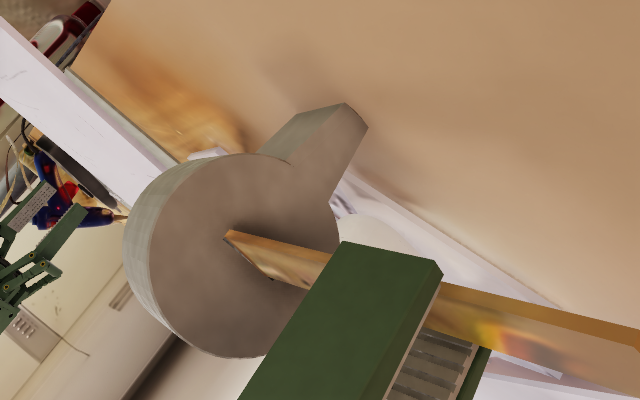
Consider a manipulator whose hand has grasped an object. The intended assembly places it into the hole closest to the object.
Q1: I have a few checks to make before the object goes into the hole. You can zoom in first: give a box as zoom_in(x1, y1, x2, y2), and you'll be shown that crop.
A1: zoom_in(120, 170, 340, 390)
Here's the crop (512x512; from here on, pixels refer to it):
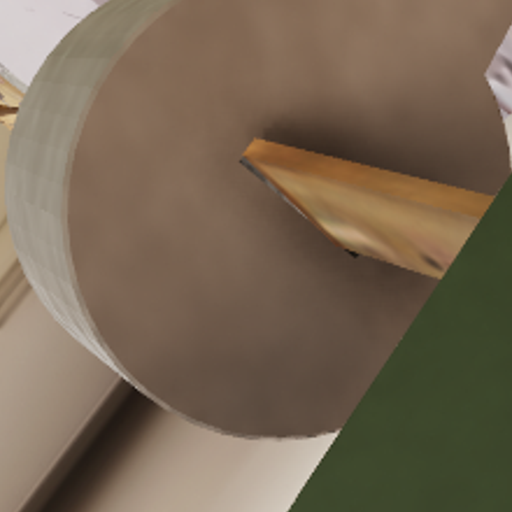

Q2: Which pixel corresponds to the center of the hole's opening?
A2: (306, 200)

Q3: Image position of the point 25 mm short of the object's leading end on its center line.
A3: (441, 234)

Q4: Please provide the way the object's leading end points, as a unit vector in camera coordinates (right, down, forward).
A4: [-0.72, -0.12, 0.69]

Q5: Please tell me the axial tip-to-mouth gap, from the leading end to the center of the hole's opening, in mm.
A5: 4.5 mm

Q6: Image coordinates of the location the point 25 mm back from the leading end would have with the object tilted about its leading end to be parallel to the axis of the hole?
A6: (381, 215)

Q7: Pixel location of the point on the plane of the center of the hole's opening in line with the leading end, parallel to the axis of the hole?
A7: (280, 189)

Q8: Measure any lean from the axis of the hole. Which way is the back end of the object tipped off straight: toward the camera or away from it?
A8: The back end is tipped away from the camera.

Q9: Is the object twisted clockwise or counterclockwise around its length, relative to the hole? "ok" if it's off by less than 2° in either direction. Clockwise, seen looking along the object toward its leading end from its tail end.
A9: ok

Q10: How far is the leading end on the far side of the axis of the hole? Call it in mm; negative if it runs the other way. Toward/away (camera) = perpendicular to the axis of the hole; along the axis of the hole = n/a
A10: -3.8

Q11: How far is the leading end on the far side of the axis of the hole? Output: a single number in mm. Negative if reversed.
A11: -3.8
